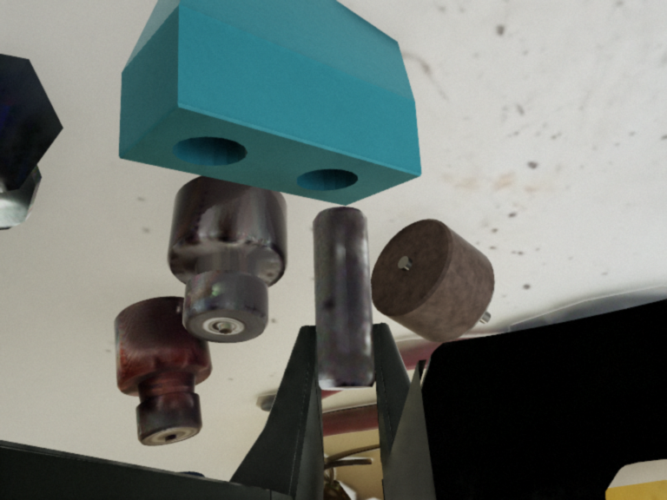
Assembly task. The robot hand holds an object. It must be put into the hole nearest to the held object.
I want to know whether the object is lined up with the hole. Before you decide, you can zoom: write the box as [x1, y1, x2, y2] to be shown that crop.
[190, 140, 500, 450]
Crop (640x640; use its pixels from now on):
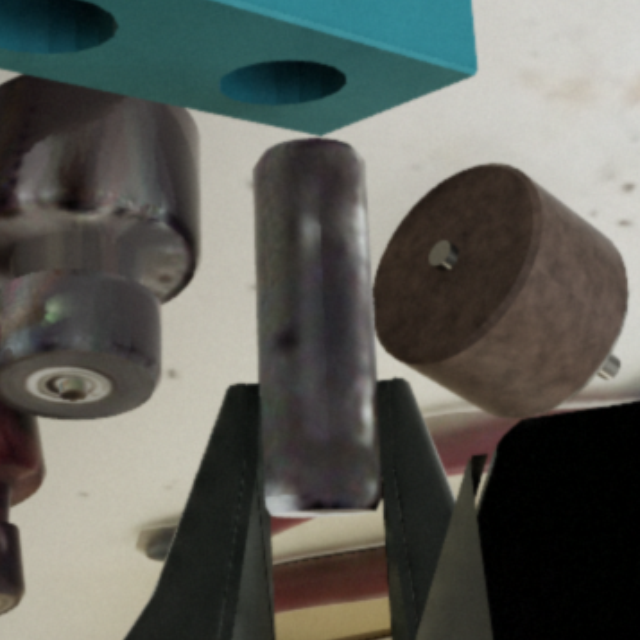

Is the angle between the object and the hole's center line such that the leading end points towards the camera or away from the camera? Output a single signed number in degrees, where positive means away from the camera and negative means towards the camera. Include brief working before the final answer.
If it were straight, the object would be seen about 74° from end-on
It's seen about 69° from end-on
Its back end leans 74 - 69 = 5° towards the camera, so its leading end points away from the camera
=> +5

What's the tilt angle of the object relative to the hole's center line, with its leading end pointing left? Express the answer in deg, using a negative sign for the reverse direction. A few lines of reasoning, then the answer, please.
Leading end at (309, 155)
30 mm back along its center line: (321, 435)
If it were straight, that would be at (325, 437)
The difference has a component of 4.0 px left
At about 9.9 px/mm, that's 4.0 / 9.9 = 0.4 mm
Its back end leans asin(0.4 / 30) = 1° that way, so its leading end points right
=> -1

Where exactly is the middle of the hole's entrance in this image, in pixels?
(282, 83)

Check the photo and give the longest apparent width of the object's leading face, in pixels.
111 px

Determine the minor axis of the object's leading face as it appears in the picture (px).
40 px

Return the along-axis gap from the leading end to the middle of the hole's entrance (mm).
8.2 mm

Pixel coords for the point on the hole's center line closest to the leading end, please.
(286, 155)

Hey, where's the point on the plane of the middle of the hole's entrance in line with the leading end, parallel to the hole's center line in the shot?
(305, 84)
